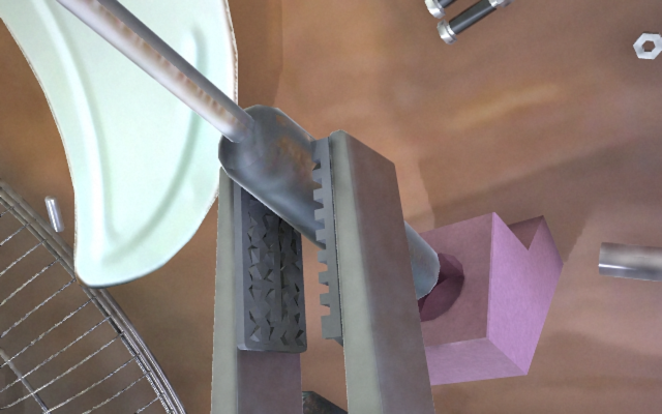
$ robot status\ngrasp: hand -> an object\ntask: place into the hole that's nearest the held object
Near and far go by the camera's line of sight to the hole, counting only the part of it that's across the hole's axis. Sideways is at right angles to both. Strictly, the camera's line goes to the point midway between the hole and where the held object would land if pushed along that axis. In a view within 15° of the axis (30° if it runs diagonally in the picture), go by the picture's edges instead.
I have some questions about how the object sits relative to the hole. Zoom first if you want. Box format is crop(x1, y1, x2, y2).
crop(350, 230, 500, 380)
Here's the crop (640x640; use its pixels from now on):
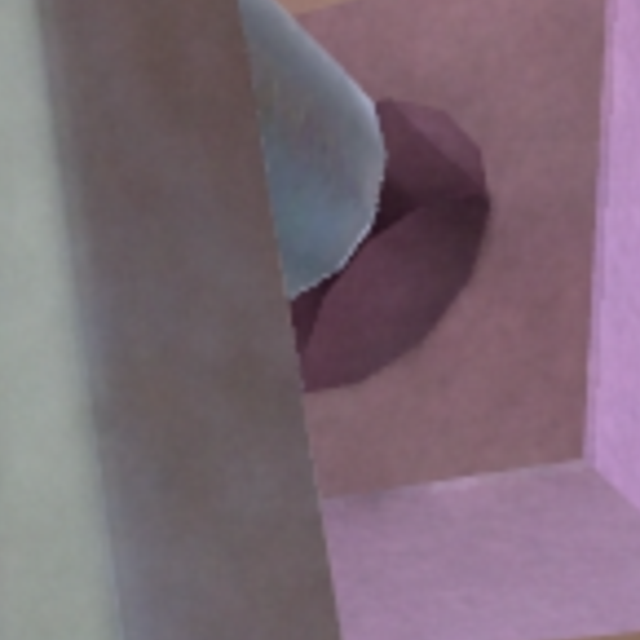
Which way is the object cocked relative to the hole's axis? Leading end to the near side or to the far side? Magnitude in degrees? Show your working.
If it were straight, the object would be seen about 47° from end-on
It's seen about 32° from end-on
Its rear end leans 47 - 32 = 15° to the near side, so its leading end points to the far side
=> 15 degrees to the far side
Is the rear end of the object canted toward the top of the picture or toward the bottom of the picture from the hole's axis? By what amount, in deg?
2 degrees down
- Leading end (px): (277, 192)
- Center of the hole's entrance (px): (341, 242)
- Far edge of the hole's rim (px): (256, 165)
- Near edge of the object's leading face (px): (358, 265)
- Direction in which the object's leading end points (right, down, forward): [0.52, 0.42, 0.74]
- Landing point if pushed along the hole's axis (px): (341, 250)
